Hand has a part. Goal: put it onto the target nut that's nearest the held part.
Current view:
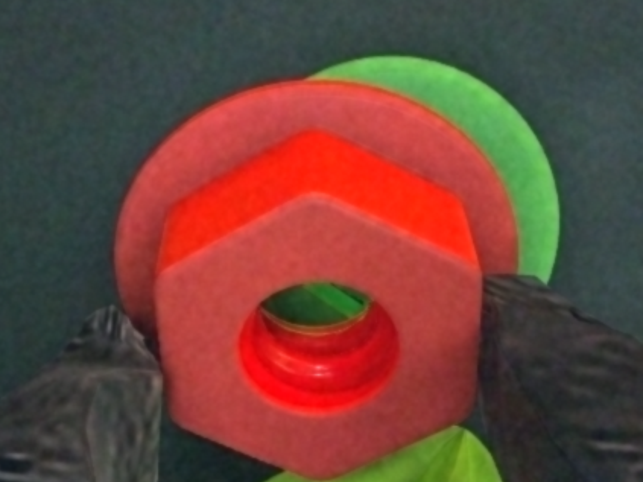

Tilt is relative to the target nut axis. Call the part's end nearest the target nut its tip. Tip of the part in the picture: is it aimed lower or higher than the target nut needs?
higher

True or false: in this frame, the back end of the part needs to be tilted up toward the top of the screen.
True

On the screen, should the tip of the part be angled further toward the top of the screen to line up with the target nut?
No

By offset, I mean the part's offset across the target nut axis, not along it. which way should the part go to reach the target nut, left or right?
right

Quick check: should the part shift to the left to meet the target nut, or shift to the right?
It should shift to the right.
